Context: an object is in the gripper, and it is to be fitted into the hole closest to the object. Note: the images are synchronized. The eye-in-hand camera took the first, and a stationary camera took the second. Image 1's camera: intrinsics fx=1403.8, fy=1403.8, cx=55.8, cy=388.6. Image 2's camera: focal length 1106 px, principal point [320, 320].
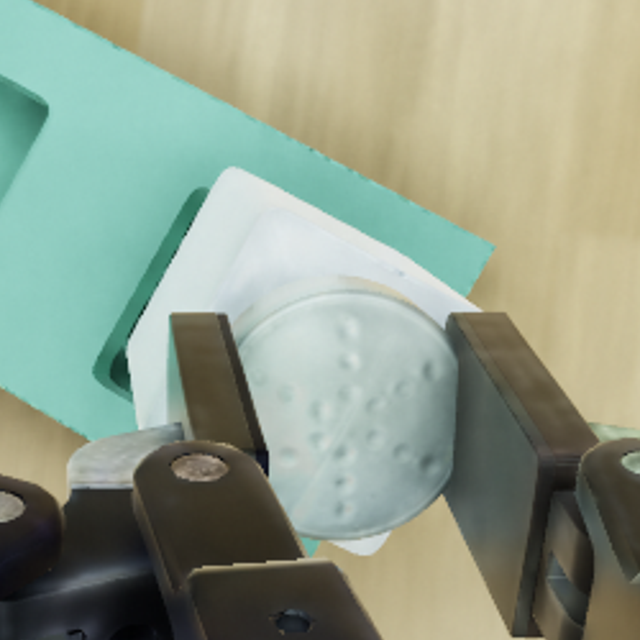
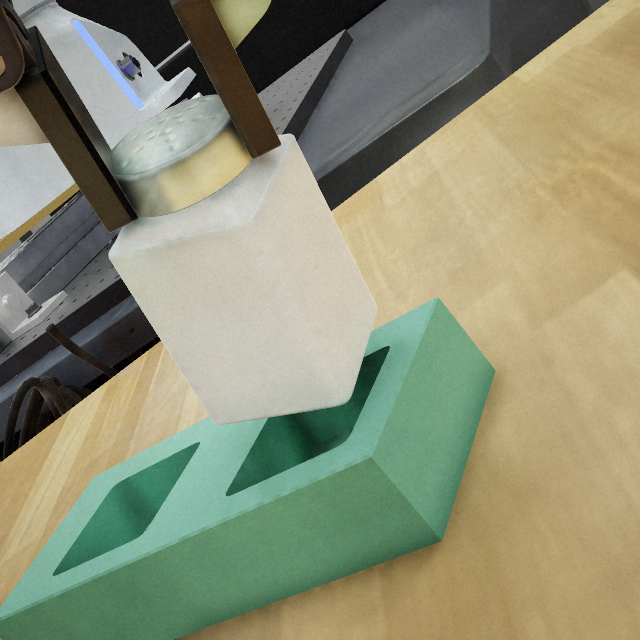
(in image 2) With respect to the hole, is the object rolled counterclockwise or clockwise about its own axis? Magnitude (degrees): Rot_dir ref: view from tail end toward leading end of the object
Counterclockwise, 1°
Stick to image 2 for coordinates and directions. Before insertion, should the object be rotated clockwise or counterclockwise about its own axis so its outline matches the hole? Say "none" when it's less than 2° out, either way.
none
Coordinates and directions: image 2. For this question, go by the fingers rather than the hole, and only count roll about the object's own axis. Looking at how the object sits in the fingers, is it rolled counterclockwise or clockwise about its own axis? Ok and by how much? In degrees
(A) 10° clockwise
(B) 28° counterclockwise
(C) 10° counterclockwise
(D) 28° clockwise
D
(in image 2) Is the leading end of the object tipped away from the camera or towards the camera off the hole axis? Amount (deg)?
Away, 17°
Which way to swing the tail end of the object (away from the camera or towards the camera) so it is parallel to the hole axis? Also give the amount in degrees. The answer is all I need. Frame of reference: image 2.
Away, 17°
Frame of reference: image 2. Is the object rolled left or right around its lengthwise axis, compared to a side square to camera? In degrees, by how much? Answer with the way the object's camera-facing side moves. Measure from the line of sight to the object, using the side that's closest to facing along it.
Left, 32°
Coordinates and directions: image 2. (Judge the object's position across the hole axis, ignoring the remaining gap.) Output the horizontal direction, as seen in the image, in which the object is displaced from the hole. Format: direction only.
right
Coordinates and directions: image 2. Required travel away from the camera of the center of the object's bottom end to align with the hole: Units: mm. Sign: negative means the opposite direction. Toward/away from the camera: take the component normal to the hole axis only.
-3
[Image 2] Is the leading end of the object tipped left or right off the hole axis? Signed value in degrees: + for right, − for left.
-9
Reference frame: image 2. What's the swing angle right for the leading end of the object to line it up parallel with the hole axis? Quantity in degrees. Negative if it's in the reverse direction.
9
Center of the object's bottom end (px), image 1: [269, 309]
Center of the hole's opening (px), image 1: [239, 335]
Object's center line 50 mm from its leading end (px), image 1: [321, 387]
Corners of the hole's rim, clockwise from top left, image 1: [196, 180], [400, 291], [282, 491], [86, 376]
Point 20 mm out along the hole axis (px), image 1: [227, 329]
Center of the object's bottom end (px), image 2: [299, 367]
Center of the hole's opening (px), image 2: [308, 419]
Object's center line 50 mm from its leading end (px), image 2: [202, 194]
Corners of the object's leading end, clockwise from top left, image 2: [254, 332], [382, 307], [352, 408], [212, 430]
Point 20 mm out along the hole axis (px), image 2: [255, 357]
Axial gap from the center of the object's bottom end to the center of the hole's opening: 10 mm
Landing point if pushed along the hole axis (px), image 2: [326, 399]
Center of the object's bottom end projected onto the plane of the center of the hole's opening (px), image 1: [273, 313]
